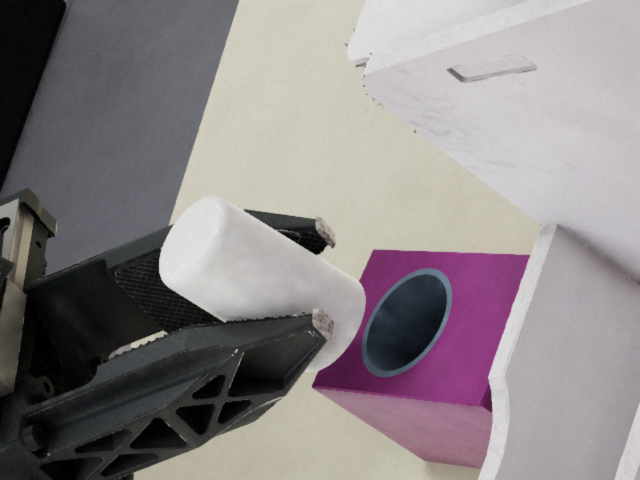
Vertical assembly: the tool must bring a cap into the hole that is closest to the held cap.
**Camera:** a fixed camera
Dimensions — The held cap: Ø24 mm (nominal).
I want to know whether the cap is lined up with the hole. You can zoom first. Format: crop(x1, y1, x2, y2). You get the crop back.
crop(140, 110, 510, 480)
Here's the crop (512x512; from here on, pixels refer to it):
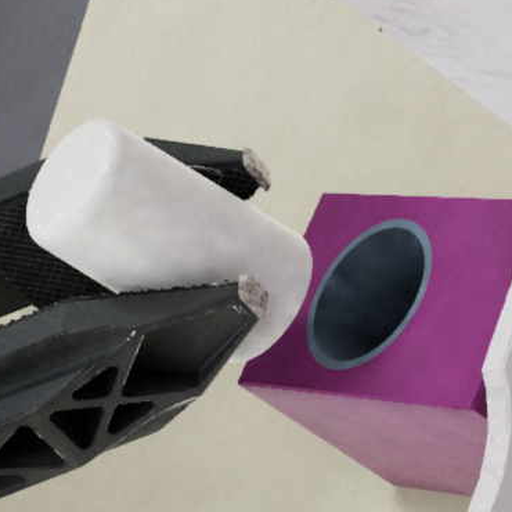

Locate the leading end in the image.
(263, 298)

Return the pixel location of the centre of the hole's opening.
(368, 293)

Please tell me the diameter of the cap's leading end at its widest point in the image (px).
145 px

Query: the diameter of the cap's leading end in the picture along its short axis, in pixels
74 px

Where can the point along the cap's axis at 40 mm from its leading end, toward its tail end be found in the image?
(79, 185)

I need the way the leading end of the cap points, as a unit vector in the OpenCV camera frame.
[0.74, 0.47, 0.49]

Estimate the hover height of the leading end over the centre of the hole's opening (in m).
0.0164 m

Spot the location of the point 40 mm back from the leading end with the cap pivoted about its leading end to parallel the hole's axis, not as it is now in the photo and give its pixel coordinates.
(88, 180)

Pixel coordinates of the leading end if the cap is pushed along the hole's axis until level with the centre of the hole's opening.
(331, 344)

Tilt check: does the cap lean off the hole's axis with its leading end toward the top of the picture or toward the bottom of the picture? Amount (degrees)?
up, 2°

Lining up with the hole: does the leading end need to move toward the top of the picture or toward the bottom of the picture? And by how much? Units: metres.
up, 0.0104 m

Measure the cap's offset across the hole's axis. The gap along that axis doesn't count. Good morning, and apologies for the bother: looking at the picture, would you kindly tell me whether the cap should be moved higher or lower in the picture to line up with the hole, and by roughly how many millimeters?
Higher, by 10.4 mm

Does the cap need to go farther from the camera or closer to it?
Closer to the camera, by 0.7 mm.

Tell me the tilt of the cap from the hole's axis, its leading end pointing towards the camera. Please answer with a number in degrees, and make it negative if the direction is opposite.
2

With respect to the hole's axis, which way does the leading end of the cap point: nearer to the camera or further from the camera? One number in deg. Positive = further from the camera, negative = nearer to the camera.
-2
